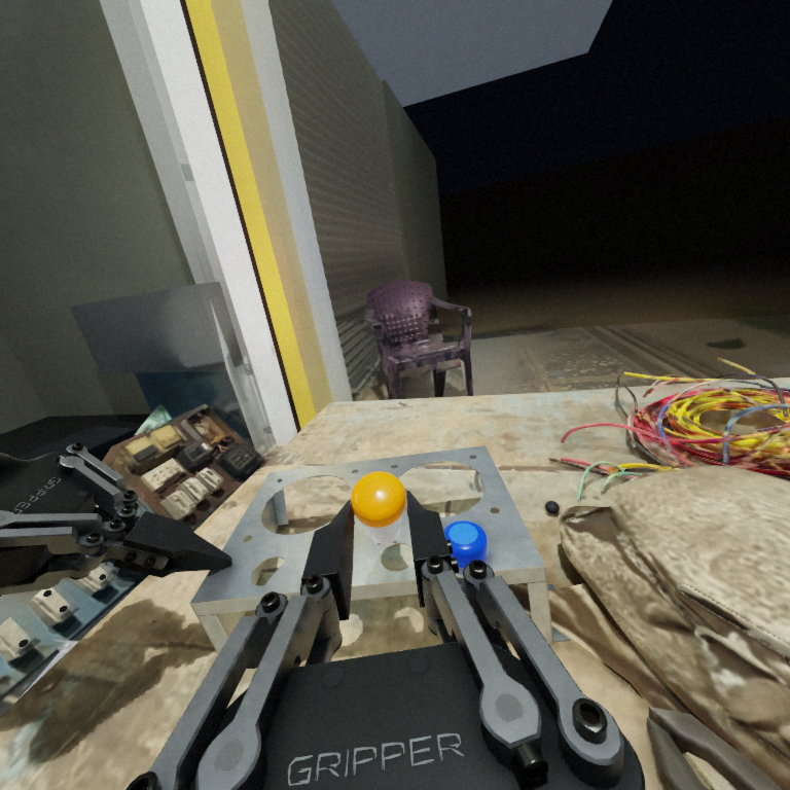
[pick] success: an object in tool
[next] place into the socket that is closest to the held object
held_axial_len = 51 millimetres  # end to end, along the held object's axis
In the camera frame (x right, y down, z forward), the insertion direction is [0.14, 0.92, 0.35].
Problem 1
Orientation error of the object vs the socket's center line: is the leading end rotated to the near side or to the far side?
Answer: far side
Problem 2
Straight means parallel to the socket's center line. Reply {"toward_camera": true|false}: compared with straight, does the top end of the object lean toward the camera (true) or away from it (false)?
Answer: {"toward_camera": true}
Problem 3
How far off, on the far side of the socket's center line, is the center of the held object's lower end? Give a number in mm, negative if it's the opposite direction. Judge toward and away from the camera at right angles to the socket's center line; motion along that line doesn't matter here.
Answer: -0.3
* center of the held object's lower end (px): (386, 535)
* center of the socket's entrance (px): (398, 556)
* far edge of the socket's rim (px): (395, 543)
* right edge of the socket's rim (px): (415, 552)
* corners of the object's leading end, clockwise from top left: (374, 527), (397, 524), (399, 543), (375, 546)
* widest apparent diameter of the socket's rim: 35 px
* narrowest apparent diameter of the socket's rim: 28 px
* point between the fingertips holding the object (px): (378, 496)
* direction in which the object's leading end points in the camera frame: [0.08, 0.71, 0.70]
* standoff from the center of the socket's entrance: 18.3 mm
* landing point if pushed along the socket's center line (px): (391, 558)
